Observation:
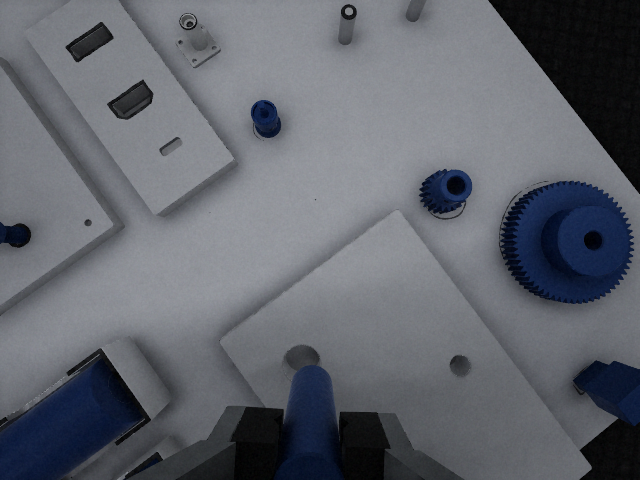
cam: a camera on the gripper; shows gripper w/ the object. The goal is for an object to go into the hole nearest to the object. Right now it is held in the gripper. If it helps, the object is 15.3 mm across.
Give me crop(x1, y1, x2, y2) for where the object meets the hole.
crop(220, 250, 450, 480)
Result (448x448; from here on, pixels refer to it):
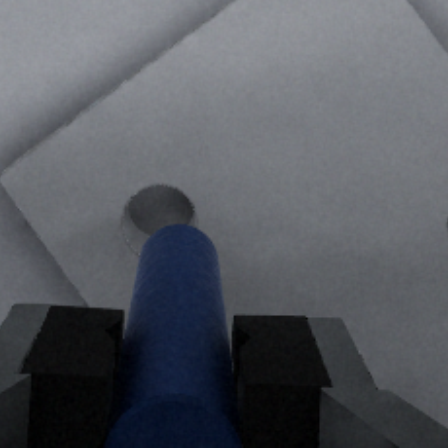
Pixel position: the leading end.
(178, 264)
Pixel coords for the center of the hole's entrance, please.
(159, 223)
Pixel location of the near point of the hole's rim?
(161, 185)
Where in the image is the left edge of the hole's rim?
(121, 221)
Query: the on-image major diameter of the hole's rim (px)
77 px
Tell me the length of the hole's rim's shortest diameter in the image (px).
74 px
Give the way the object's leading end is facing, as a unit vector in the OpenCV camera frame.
[-0.01, 0.05, 1.00]
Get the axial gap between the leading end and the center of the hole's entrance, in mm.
24.8 mm
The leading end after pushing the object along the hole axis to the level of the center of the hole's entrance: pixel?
(179, 217)
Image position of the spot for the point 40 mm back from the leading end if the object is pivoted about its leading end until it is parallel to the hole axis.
(176, 410)
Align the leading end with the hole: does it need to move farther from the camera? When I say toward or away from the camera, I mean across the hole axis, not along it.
yes
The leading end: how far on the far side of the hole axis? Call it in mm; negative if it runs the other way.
-1.7
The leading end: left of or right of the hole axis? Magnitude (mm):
right, 4.6 mm
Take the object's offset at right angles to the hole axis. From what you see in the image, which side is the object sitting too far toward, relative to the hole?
The right
